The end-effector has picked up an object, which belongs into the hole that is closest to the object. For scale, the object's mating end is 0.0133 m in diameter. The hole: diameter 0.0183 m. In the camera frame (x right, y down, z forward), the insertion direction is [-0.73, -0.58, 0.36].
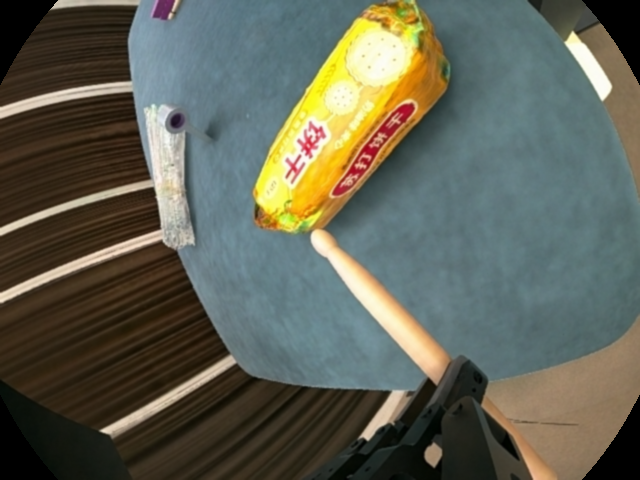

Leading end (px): (313, 232)
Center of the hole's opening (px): (177, 121)
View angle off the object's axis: 58 degrees
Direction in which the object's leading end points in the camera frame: [-0.59, -0.64, 0.49]
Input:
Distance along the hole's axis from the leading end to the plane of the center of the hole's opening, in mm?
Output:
Hard to tell from this far: probably 207 to 242 mm. A closer look would help.
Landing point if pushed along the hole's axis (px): (176, 125)
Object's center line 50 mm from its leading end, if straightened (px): (375, 280)
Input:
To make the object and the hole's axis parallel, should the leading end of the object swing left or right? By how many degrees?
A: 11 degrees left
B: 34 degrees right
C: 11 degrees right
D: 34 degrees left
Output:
A
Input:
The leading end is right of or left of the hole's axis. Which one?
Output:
Left
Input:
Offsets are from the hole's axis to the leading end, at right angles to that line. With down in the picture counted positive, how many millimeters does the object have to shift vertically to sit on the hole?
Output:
-5 mm
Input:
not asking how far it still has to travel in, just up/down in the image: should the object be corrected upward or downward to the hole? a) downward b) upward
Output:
b
